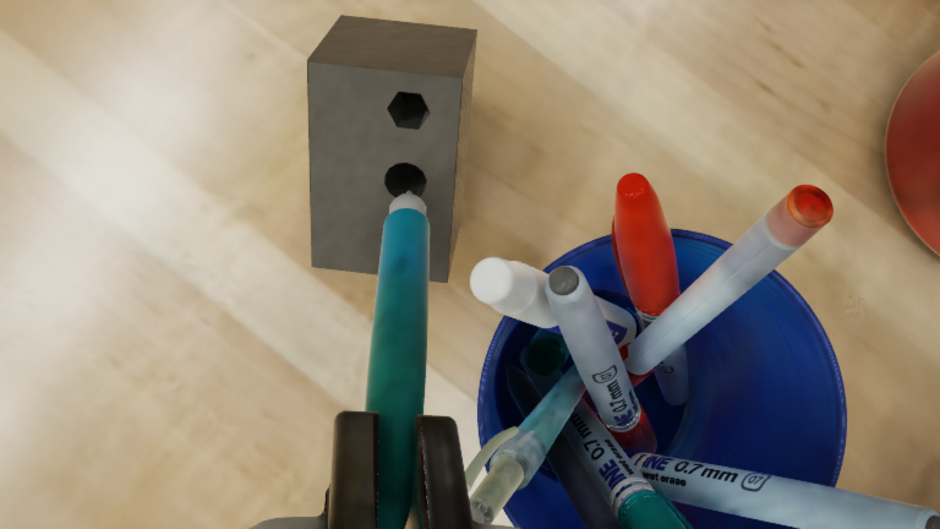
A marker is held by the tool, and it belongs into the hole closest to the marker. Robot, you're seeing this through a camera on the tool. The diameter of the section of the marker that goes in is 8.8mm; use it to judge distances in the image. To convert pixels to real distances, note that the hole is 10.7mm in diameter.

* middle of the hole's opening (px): [405, 182]
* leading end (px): [409, 191]
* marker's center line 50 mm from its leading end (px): [400, 329]
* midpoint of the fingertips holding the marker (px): [388, 462]
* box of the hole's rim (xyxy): [384, 162, 426, 201]
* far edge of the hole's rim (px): [399, 199]
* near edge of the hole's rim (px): [411, 163]
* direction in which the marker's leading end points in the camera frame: [-0.02, -0.61, 0.79]
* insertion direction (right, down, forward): [0.10, -0.53, 0.84]
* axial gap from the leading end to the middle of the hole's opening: 0.52 cm
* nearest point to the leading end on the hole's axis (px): [402, 191]
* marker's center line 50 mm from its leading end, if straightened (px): [369, 309]
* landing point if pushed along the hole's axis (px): [412, 182]
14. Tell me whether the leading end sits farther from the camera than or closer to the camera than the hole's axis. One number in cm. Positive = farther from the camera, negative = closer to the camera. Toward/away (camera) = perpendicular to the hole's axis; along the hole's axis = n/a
-0.06
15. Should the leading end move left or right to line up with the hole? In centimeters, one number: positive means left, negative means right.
0.16
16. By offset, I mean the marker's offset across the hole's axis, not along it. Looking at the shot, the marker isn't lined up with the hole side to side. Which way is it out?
Right
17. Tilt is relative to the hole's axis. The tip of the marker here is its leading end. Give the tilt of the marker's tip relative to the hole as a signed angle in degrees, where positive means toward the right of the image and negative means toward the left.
-8.0°
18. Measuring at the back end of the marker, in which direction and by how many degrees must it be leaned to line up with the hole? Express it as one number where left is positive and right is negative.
+8.0°
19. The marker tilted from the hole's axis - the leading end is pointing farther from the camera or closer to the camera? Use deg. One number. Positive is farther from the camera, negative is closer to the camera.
-3.0
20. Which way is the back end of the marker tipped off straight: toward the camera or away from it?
The back end is tipped away from the camera.
